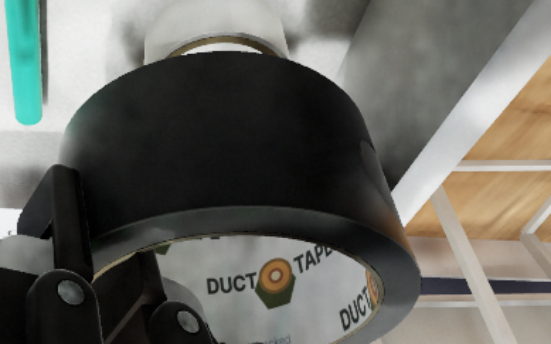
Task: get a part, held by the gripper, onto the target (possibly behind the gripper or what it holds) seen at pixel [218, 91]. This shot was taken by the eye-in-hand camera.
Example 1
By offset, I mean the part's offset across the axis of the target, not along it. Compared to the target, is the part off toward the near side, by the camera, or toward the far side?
Toward the far side, 14.2 mm.
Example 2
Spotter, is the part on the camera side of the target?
No
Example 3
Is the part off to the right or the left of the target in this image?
The left
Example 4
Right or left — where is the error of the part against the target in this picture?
Left
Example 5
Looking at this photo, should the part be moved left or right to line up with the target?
It should be moved right.
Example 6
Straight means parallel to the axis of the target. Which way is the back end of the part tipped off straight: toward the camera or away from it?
The back end is tipped toward the camera.
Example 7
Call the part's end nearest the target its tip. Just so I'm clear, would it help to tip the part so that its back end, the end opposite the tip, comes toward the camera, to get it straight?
No
